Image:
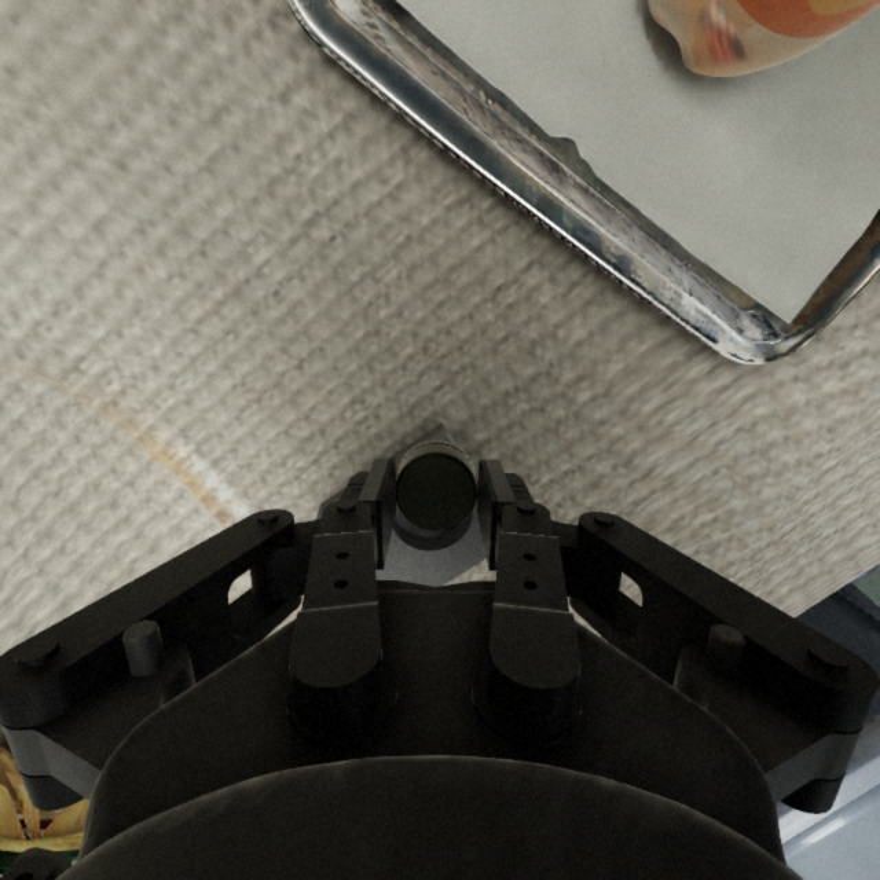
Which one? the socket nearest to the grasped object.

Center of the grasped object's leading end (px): (436, 478)
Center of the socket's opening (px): (432, 515)
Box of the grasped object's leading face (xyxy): [397, 440, 475, 515]
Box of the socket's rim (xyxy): [391, 478, 472, 550]
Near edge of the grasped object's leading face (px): (429, 440)
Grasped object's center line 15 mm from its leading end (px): (436, 491)
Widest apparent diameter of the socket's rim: 82 px
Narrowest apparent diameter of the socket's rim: 72 px
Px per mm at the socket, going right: 2.3
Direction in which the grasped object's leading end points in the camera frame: [0.00, -0.23, 0.97]
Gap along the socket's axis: 9.3 mm
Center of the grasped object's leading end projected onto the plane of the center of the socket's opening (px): (434, 469)
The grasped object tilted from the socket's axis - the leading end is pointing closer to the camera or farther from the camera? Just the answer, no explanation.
Farther
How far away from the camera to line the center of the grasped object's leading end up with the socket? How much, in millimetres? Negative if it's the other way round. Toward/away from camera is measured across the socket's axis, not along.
21.6
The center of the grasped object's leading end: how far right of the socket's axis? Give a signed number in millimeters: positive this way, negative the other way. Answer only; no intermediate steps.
5.0
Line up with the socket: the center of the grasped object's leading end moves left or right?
Left
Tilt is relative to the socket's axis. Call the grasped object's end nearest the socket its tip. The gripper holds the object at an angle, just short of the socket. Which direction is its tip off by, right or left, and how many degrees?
Right, 5 degrees
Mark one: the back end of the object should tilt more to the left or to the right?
right
